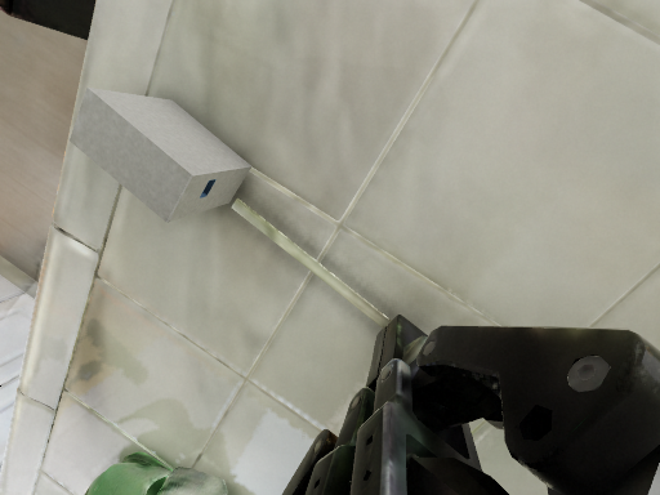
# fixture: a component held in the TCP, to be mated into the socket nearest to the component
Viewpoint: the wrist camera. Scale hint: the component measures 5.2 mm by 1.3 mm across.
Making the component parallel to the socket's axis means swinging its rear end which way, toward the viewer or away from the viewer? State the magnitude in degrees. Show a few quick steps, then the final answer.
If it were straight, the component would be seen about 72° from end-on
It's seen about 74° from end-on
Its rear end leans 74 - 72 = 2° away from the viewer, so its leading end points toward the viewer
Answer: toward, 2°
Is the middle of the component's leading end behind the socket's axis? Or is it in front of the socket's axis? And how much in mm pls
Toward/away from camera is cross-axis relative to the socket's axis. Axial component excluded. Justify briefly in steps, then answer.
Leading end at (234, 202), socket at (207, 188)
Gap along the axis ≈ 9.2 mm
Pushed straight in, it lands at (218, 189)
Its miss has a component of 8.1 px away from the viewer
Scale that way ≈ 0.94 px/mm
Offset = 8.1 / 0.94 = 8.6 mm
Answer: behind, 8.6 mm
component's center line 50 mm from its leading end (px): (325, 275)
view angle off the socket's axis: 68°
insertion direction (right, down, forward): [-0.77, -0.64, 0.02]
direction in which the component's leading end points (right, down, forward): [-0.78, -0.62, -0.02]
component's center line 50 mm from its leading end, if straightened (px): (324, 277)
